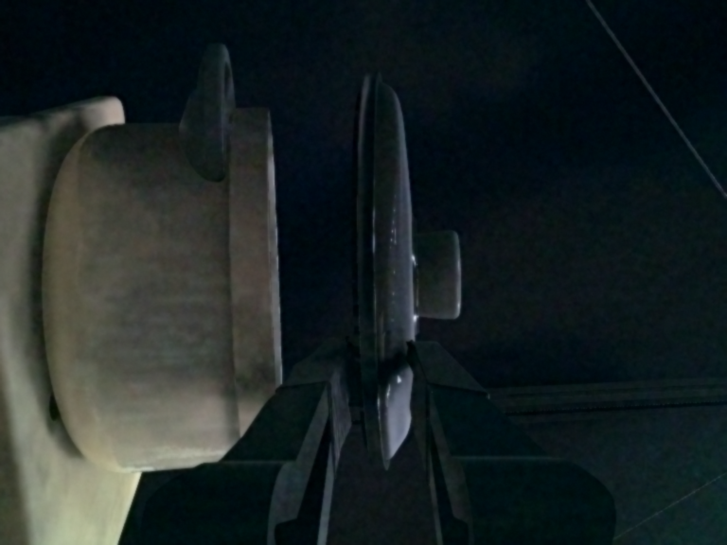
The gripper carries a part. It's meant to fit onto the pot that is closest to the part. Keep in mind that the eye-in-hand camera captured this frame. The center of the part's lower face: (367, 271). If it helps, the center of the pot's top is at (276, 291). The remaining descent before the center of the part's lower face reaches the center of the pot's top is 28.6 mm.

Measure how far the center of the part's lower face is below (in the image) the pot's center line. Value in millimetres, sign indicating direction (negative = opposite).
-5.2
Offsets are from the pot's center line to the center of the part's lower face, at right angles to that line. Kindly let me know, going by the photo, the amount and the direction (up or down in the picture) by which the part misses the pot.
Up, 5.2 mm
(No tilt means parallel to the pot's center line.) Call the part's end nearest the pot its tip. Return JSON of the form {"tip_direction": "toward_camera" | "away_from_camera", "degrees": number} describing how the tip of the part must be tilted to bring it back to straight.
{"tip_direction": "toward_camera", "degrees": 10}
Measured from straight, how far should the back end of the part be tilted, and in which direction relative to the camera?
10°, away from the camera
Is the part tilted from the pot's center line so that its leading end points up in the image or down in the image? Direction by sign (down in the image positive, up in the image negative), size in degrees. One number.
-1
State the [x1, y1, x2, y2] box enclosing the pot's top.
[267, 108, 283, 474]
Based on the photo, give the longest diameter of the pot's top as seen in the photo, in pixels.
367
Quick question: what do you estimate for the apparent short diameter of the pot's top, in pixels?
8
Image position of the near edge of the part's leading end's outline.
(351, 268)
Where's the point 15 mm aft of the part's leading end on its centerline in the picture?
(415, 270)
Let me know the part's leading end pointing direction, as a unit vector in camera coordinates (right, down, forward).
[-1.00, 0.02, 0.07]
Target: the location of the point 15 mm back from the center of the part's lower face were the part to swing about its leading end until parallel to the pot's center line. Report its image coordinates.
(414, 269)
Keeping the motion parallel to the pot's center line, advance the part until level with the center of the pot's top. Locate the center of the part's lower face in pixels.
(275, 274)
